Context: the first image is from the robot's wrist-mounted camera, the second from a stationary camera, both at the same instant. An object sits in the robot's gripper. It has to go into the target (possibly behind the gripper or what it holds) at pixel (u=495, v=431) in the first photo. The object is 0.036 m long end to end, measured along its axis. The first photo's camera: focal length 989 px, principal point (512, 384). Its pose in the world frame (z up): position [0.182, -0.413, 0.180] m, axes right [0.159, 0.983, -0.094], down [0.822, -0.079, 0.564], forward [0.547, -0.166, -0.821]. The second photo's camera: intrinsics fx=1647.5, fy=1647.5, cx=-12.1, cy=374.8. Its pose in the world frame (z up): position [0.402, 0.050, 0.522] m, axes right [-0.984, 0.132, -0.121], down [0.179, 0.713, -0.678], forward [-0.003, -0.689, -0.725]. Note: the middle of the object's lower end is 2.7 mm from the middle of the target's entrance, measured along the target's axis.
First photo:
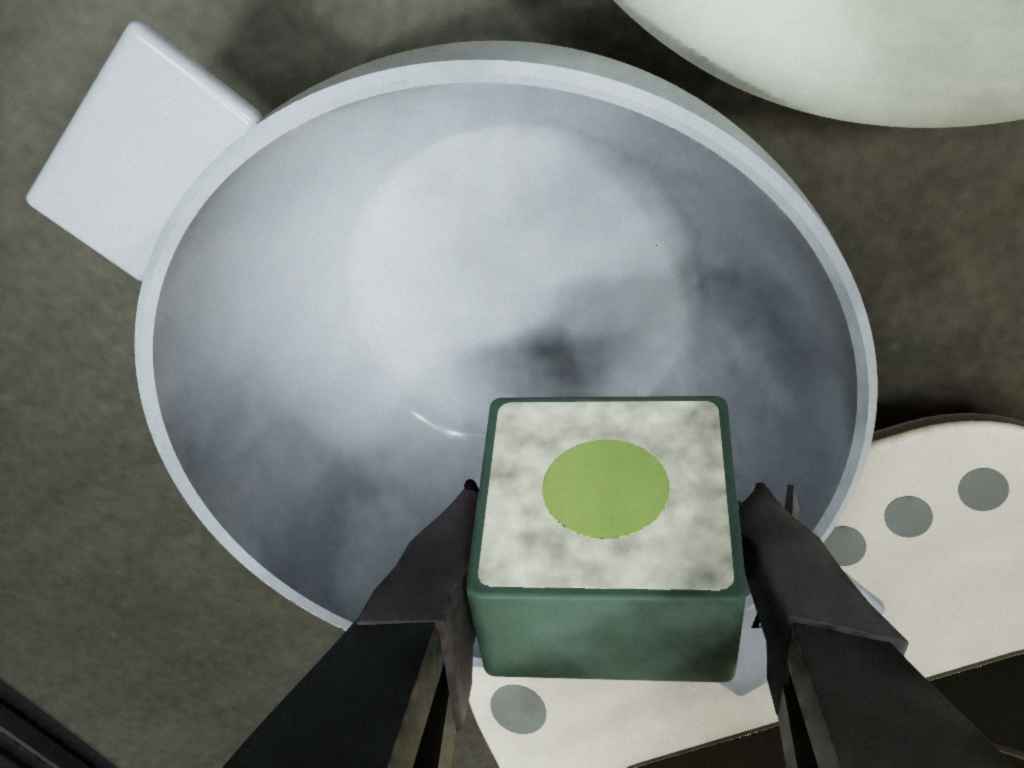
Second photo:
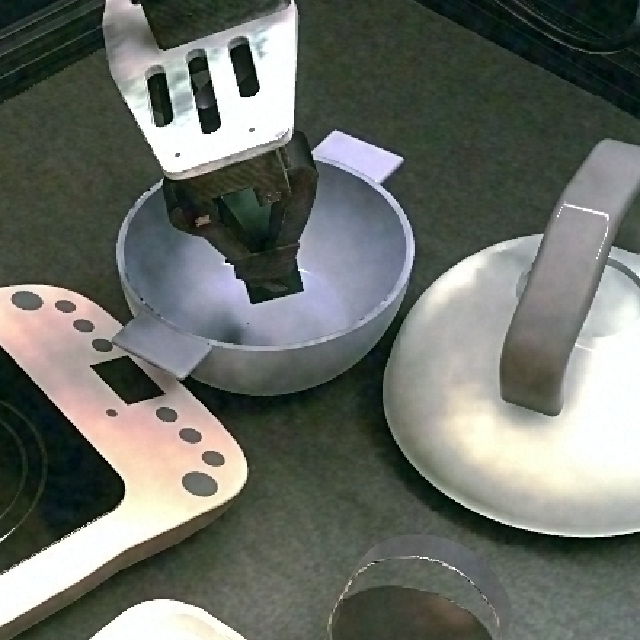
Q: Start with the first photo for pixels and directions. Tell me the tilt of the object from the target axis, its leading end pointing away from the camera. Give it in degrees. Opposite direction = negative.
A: -11
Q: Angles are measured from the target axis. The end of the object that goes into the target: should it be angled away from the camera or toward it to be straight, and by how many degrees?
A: Away from the camera, 11°
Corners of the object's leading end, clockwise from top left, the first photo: (490, 395), (726, 393), (719, 483), (504, 483)
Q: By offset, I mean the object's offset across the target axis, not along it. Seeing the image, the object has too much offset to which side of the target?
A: The right
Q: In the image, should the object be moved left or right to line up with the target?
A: Left
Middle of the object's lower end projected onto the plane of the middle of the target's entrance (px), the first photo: (608, 431)
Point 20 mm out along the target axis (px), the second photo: (263, 206)
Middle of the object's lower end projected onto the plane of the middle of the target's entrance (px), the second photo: (270, 273)
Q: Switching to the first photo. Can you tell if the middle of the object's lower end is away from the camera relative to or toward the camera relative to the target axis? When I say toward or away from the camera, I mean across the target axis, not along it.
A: Toward
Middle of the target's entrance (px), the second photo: (263, 243)
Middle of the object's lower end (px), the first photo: (608, 441)
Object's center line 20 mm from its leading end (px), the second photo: (261, 234)
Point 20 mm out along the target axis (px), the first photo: (481, 512)
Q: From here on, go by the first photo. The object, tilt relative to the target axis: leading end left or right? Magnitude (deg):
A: 1° left
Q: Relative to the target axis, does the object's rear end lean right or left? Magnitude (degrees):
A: 1° right
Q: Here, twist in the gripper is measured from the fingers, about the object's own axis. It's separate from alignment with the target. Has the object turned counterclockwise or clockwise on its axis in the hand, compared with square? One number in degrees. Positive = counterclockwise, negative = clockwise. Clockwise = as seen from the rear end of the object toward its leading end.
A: 0
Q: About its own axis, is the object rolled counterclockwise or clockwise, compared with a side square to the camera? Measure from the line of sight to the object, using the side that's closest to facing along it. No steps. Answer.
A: Counterclockwise
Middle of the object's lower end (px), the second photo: (270, 269)
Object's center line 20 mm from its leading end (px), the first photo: (607, 543)
